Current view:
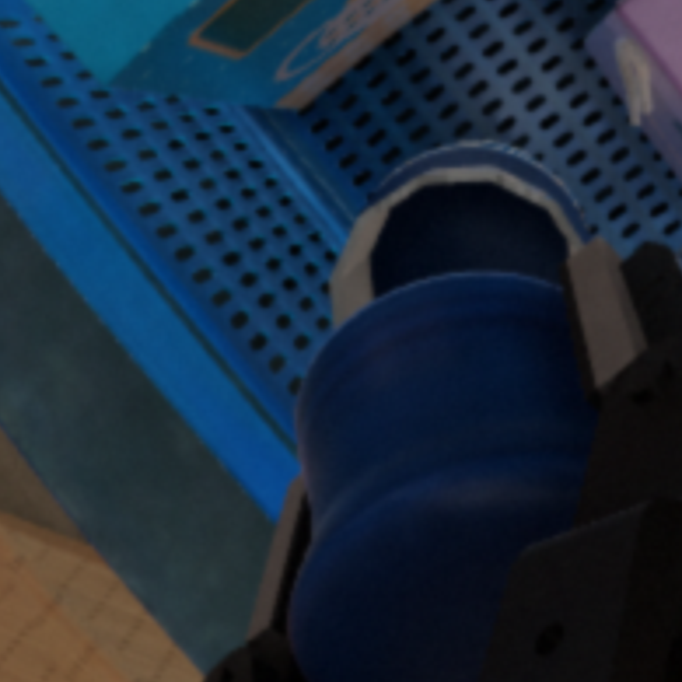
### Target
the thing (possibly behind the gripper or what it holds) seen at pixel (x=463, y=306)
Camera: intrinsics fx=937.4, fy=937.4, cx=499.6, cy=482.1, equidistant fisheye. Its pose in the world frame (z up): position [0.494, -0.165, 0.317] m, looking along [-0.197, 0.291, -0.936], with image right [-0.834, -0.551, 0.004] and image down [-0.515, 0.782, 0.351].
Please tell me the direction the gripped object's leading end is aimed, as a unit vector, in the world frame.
[0.37, -0.25, -0.90]
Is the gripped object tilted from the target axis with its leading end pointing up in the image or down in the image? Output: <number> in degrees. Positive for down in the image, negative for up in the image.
-24
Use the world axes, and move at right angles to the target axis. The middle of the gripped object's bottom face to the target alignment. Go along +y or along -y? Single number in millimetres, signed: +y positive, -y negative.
-10.5
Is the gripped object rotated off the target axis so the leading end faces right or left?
Left
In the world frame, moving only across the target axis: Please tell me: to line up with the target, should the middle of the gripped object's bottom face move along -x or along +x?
+x
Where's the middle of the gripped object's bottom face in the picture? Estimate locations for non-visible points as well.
(466, 417)
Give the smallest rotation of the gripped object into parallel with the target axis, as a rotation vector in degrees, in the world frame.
[15, 22, 0]
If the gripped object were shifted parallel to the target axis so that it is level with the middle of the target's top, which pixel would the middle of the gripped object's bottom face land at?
(468, 391)
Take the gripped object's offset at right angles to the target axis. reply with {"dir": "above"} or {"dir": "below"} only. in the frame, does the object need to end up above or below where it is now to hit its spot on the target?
{"dir": "above"}
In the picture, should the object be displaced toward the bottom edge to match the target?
No
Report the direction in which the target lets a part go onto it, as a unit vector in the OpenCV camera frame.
[0.00, -0.35, 0.94]
